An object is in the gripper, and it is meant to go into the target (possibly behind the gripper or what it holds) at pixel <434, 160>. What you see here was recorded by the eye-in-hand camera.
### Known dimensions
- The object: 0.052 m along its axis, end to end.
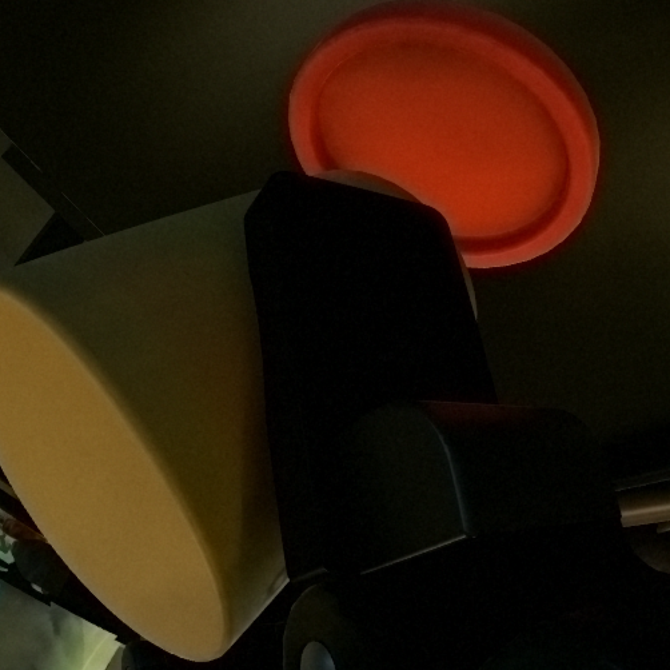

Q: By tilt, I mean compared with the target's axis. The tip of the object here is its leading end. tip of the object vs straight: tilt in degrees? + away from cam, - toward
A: +17°
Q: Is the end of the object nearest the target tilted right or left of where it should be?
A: right
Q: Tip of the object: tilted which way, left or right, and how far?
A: 22° to the right
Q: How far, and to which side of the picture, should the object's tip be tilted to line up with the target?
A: 22° to the left
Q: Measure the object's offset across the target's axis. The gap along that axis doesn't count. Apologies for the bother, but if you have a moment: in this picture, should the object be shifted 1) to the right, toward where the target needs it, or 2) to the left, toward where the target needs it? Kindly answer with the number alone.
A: 1
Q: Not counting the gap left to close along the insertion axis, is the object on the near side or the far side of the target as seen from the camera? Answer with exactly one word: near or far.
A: far
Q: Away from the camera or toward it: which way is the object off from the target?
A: away
